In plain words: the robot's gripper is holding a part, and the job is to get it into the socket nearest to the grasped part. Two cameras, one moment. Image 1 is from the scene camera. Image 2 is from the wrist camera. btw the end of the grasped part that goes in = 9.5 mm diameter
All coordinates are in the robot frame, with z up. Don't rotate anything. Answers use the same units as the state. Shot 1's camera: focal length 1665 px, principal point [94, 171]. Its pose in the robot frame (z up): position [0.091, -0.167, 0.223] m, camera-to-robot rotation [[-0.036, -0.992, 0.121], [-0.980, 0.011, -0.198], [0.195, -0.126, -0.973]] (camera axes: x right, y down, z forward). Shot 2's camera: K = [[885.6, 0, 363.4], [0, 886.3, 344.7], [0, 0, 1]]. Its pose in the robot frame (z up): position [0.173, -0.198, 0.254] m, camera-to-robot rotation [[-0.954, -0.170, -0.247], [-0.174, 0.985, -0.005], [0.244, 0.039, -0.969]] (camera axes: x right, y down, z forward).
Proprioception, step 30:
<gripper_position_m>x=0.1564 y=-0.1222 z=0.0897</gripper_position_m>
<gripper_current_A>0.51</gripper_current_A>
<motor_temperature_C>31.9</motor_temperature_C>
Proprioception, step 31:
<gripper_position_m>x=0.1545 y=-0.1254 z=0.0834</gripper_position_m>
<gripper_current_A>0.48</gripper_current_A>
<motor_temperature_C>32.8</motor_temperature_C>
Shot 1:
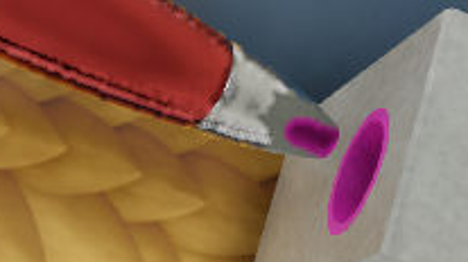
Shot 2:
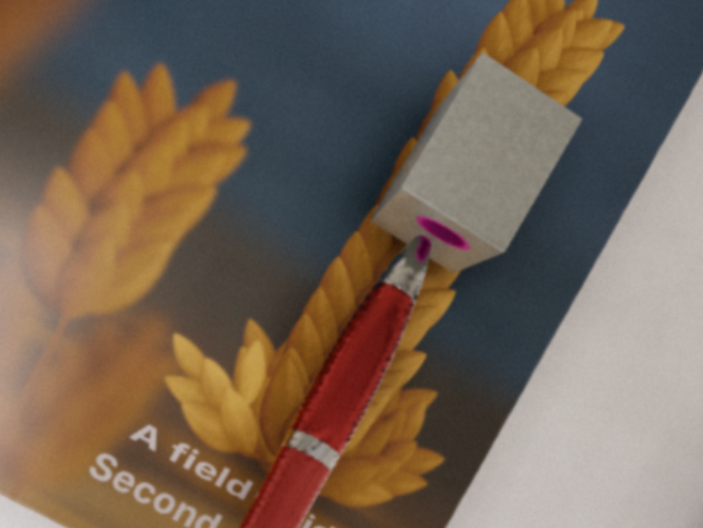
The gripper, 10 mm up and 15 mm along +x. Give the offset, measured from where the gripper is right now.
x=0.0150 y=0.0000 z=0.0100
